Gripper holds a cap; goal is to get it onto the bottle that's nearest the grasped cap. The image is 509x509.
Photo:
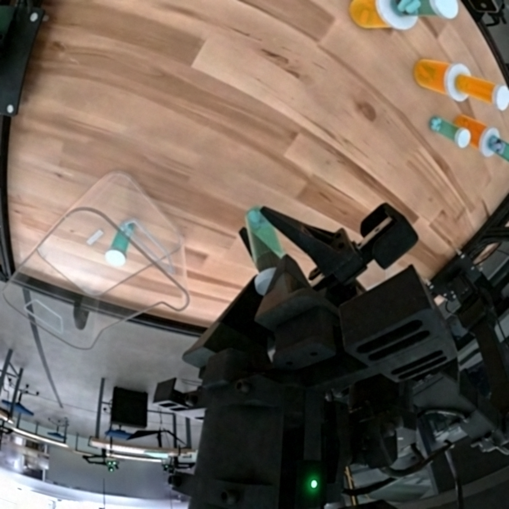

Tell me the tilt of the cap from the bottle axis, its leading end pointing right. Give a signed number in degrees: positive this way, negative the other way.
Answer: 3.9

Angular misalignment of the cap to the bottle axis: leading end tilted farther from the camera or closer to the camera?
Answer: closer

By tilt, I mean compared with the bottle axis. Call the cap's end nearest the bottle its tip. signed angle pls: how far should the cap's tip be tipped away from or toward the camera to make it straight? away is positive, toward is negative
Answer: +7.9°

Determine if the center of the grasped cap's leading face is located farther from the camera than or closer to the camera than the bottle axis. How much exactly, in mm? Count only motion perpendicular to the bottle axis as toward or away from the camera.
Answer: 2.5 mm farther
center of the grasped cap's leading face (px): (274, 278)
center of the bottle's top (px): (270, 262)
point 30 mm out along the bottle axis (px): (279, 294)
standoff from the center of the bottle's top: 13.5 mm
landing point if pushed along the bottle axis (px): (270, 265)
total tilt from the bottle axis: 8.8 degrees
